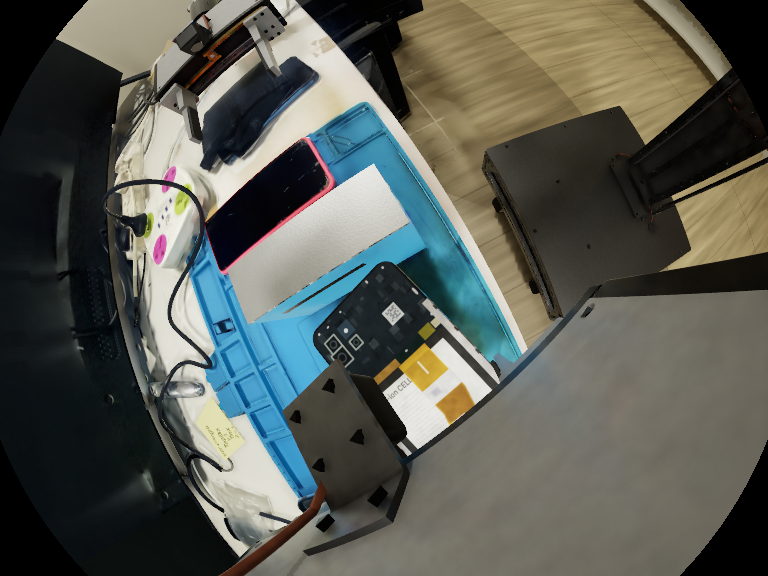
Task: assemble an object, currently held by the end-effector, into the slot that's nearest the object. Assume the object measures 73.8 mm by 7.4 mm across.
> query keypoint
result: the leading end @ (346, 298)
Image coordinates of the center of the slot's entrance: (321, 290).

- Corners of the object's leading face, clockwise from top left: (380, 259), (384, 262), (317, 333), (311, 333)
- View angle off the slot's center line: 78°
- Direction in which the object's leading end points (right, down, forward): [-0.65, -0.69, 0.31]
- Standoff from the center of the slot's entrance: 0.0176 m
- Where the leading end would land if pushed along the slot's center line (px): (334, 274)

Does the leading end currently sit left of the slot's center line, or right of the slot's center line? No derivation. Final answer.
Right

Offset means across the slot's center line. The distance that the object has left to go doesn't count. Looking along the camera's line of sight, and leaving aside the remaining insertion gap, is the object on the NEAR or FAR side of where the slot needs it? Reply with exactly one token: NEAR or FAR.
NEAR

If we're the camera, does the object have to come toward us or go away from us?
away from us

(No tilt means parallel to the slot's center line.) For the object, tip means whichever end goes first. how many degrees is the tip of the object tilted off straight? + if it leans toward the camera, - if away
-14°

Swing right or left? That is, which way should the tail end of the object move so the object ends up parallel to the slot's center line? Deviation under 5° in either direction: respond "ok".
Left

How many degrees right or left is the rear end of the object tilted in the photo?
12° right.
